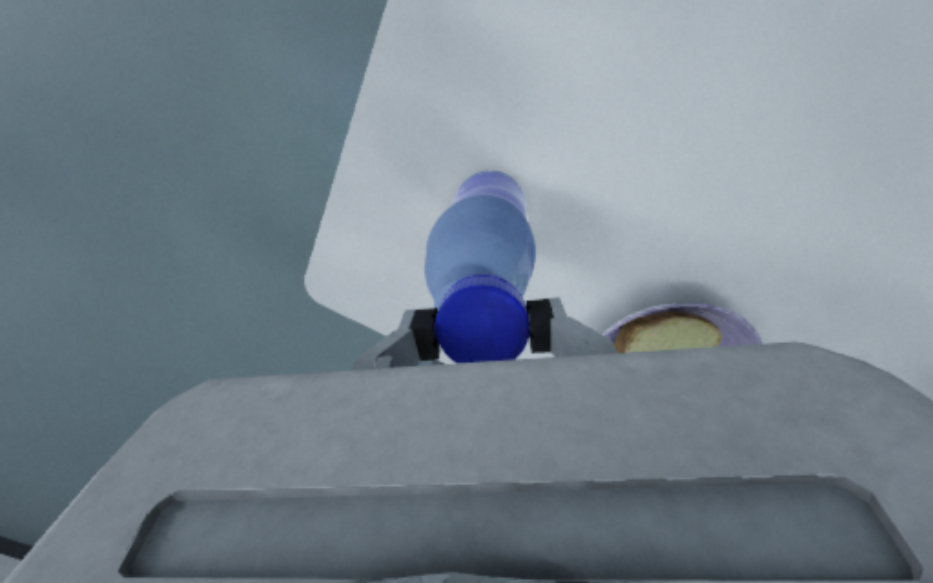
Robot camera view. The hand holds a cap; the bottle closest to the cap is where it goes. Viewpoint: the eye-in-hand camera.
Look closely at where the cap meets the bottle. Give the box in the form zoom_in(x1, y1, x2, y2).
zoom_in(350, 210, 540, 400)
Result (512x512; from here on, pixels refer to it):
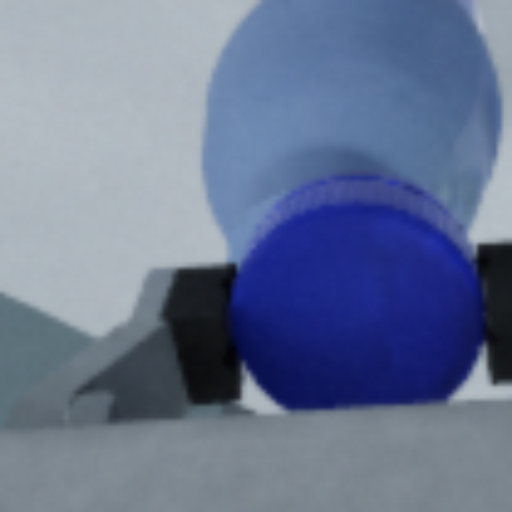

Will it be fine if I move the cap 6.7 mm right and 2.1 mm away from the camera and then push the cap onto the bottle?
No. That move goes the wrong way. Tilt the cap's back end 11 degrees away from the camera, pivoting on its leading end. Shift the cap 6.7 mm left and 2.1 mm away from the camera. Then guide it straight on.

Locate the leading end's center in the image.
[359, 281]

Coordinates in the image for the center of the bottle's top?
[322, 273]

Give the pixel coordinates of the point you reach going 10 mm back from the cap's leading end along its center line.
[357, 304]

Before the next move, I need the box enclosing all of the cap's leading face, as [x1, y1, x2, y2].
[244, 170, 476, 384]

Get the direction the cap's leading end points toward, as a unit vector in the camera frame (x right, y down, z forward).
[0.08, -0.30, 0.95]

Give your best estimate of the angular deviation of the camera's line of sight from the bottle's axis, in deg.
32

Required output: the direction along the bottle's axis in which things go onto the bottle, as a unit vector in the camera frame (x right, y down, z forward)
[0.11, -0.47, 0.88]

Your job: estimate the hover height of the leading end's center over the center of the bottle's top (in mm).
4.3

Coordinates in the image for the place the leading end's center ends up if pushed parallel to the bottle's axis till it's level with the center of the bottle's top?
[360, 269]
